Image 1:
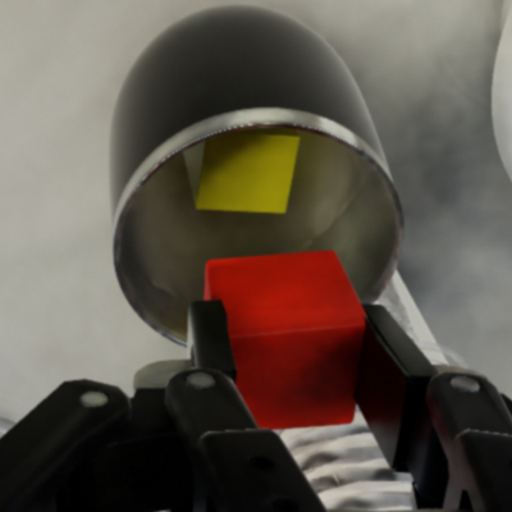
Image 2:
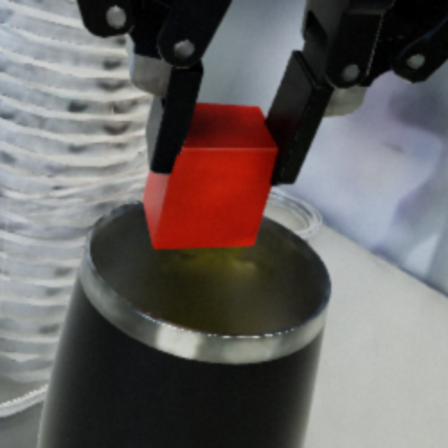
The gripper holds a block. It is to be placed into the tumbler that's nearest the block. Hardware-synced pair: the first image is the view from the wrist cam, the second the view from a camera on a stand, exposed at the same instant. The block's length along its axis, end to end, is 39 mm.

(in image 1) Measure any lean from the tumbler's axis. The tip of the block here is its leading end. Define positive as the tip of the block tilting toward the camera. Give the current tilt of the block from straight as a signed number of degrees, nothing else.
-3
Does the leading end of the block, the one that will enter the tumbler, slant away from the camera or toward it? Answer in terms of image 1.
away
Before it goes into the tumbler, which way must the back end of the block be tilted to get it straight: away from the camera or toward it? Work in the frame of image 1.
The back end must be tilted 3° away from the camera.
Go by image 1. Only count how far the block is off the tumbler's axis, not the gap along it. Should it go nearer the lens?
Yes
